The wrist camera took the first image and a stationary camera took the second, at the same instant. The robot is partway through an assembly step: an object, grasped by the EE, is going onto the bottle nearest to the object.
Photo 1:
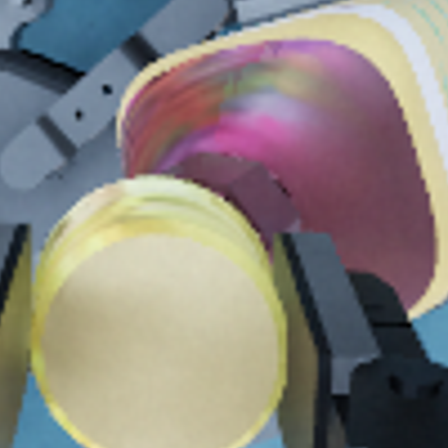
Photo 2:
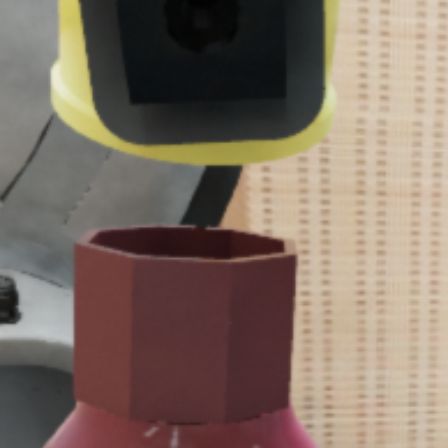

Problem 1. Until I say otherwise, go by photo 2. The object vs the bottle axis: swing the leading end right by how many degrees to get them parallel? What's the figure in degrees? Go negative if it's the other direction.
2

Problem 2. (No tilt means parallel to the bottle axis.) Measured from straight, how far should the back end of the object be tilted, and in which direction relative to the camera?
21°, away from the camera

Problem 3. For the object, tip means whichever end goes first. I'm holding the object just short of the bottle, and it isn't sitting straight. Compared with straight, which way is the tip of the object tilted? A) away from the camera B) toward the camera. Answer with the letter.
A

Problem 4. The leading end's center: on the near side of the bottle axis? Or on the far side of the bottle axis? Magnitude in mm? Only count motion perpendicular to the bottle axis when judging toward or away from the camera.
0.7 mm to the near side
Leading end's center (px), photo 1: (153,293)
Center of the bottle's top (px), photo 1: (185,261)
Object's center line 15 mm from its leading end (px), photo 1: (154,328)
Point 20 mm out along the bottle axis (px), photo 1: (138,301)
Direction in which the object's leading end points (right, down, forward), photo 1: [0.02, 0.01, 1.00]
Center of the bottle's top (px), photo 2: (190,240)
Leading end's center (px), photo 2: (194,106)
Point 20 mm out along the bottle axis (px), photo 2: (195,72)
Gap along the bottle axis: 16.1 mm
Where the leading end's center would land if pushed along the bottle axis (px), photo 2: (190,241)
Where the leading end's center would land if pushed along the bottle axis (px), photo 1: (190,262)
